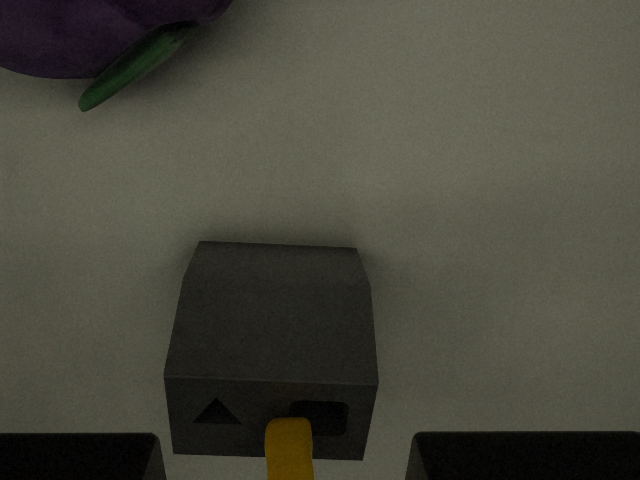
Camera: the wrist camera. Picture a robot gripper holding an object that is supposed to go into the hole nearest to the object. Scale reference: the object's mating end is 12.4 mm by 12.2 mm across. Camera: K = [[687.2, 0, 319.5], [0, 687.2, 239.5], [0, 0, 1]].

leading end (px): (290, 425)
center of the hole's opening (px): (318, 418)
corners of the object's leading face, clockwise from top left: (268, 414), (309, 412), (311, 436), (272, 438)
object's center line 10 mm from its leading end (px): (290, 460)
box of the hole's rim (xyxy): [287, 399, 350, 436]
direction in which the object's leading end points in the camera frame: [-0.02, -0.67, 0.74]
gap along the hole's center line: 0.19 cm
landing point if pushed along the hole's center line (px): (290, 419)
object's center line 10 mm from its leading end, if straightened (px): (289, 460)
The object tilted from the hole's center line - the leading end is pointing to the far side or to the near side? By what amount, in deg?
near side, 1°
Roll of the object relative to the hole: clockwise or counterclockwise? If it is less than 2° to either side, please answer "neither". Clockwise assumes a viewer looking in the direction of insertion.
counterclockwise
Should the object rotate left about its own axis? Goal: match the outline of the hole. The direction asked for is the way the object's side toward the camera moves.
no
